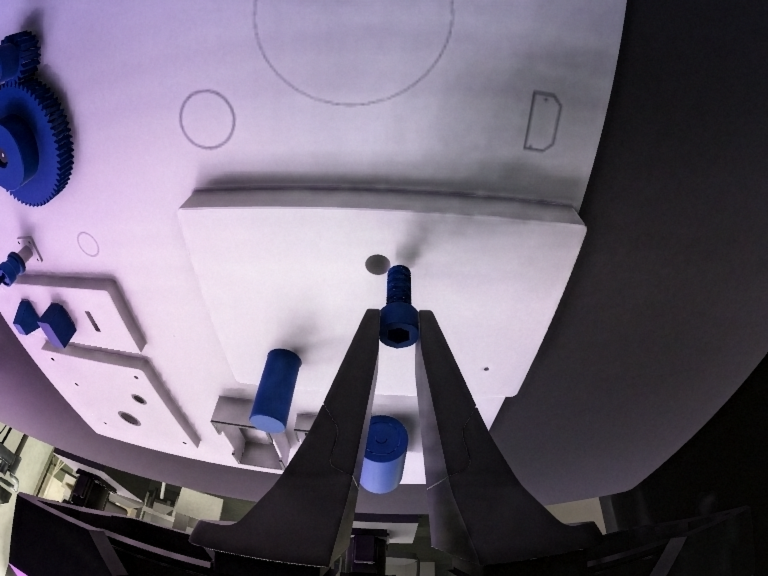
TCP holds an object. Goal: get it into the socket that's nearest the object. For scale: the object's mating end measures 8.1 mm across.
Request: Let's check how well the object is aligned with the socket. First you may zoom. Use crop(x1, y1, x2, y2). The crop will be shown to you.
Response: crop(360, 250, 470, 360)
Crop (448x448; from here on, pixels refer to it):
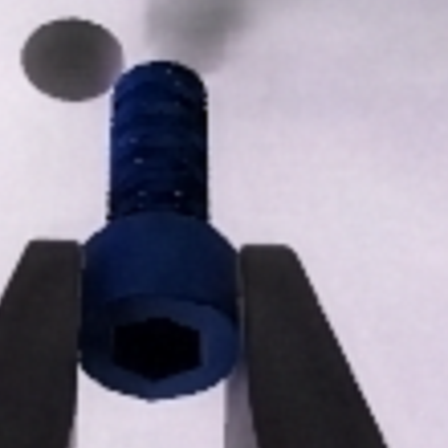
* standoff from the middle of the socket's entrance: 4.9 mm
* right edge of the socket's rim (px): (124, 63)
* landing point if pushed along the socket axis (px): (159, 58)
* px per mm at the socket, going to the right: 11.3
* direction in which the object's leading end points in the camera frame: [0.03, -0.69, 0.73]
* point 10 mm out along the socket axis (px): (67, 132)
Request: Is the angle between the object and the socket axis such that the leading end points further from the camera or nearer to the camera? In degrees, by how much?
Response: 3 deg nearer
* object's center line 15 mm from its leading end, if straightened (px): (157, 209)
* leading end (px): (159, 92)
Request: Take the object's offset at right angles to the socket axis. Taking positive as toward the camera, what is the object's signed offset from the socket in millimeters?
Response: +0.7 mm
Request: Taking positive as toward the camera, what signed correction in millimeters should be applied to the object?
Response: -0.7 mm
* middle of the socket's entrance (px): (73, 61)
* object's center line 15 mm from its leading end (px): (158, 217)
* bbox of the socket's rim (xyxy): [22, 19, 123, 100]
